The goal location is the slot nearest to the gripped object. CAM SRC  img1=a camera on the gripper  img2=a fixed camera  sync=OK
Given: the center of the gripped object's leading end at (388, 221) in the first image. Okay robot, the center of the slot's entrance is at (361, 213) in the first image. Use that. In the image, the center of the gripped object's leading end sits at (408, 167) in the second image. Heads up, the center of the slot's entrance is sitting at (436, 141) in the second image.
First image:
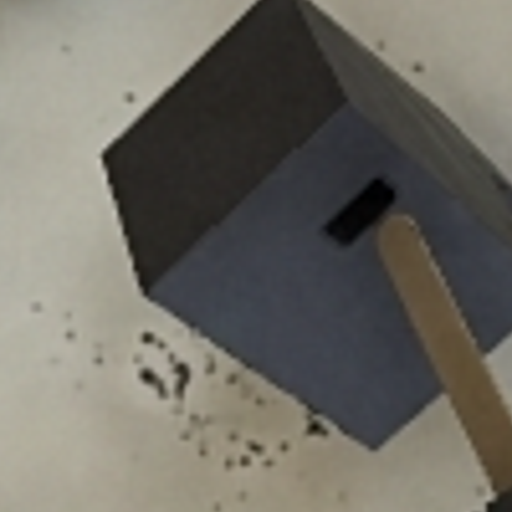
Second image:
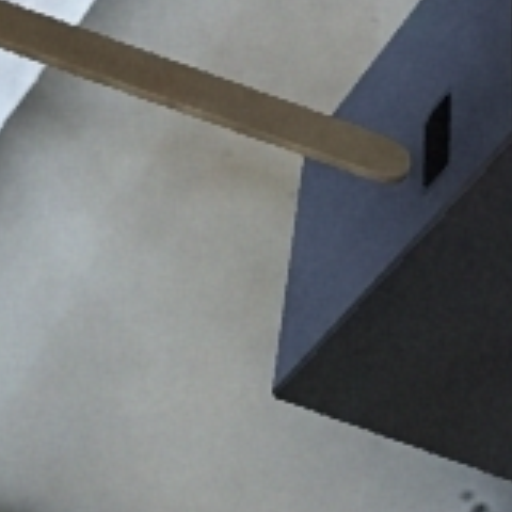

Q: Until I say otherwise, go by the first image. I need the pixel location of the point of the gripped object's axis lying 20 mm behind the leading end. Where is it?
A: (445, 338)

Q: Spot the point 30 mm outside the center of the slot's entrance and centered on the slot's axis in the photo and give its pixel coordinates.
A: (435, 363)

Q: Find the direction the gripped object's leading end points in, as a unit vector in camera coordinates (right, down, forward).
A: [-0.36, -0.74, 0.57]

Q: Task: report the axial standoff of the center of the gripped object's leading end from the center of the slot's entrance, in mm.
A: 1

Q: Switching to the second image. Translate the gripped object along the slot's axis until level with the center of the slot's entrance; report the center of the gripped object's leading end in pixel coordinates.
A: (419, 172)

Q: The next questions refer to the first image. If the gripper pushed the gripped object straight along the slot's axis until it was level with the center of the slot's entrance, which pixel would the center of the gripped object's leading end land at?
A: (385, 216)

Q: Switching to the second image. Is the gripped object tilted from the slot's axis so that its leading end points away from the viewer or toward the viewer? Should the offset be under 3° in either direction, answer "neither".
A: toward

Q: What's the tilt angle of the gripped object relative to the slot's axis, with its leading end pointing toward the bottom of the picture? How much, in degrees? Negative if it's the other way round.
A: -4

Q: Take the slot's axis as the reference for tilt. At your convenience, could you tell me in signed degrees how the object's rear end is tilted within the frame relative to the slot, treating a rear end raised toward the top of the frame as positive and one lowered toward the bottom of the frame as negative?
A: -4°

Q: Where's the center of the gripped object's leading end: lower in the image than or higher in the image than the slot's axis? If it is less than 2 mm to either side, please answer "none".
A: lower

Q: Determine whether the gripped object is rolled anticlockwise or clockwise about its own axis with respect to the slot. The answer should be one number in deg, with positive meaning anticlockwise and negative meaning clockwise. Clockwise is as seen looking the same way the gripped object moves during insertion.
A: 8

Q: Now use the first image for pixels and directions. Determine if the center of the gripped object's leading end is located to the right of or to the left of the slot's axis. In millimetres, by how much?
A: 2 mm right
